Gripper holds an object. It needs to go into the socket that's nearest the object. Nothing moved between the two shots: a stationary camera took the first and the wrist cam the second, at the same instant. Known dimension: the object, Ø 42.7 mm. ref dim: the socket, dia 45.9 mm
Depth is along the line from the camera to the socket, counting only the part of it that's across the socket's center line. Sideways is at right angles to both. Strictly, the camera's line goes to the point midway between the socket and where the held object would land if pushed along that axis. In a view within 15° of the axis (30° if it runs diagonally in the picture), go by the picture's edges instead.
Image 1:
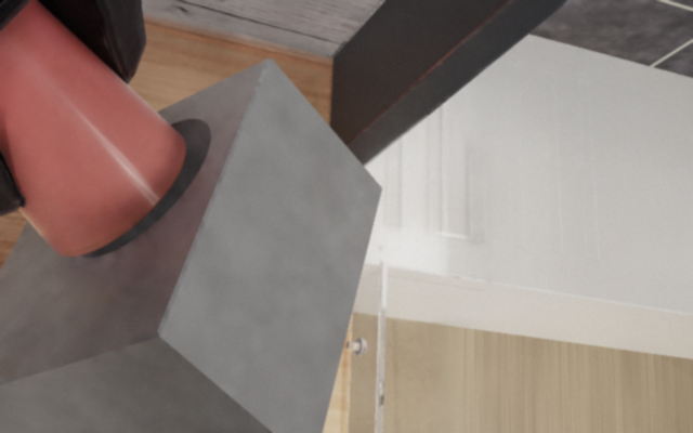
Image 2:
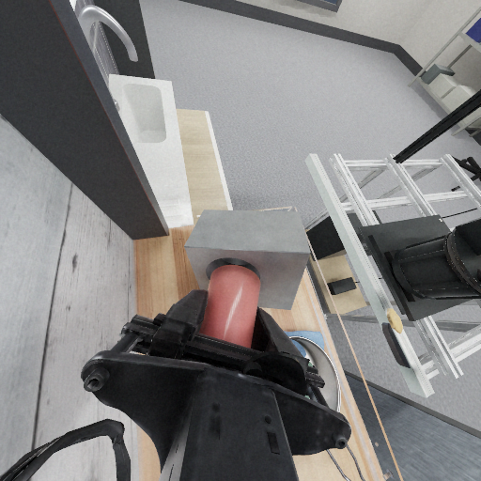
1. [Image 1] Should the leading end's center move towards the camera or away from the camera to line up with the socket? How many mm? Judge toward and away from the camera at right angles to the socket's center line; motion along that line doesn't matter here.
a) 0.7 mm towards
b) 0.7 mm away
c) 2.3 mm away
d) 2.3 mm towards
d

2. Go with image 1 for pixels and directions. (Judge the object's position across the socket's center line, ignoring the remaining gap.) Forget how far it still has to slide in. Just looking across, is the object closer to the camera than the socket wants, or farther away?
farther away

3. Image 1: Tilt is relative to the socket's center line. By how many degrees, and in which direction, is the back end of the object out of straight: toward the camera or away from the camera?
2°, toward the camera

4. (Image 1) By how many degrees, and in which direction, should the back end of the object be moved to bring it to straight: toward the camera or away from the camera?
2°, away from the camera

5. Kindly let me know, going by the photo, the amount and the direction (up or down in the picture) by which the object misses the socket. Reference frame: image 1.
Down, 5.0 mm

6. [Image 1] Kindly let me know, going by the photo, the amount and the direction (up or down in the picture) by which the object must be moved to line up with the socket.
Up, 5.0 mm

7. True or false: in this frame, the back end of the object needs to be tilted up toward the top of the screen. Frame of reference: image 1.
False

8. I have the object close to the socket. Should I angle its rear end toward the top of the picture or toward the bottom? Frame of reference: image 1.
Bottom
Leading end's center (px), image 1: (118, 192)
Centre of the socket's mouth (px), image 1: (140, 185)
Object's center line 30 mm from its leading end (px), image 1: (36, 106)
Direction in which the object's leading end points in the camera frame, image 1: [0.52, 0.66, 0.55]
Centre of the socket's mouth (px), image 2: (232, 276)
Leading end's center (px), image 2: (235, 282)
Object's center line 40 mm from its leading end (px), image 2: (226, 331)
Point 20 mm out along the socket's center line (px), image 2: (228, 298)
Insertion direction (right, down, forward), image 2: [0.11, -0.66, 0.74]
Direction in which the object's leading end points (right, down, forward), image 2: [0.13, -0.61, 0.78]
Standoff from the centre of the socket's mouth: 2.1 mm
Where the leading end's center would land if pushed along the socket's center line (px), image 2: (235, 280)
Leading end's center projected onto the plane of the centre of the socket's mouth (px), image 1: (123, 197)
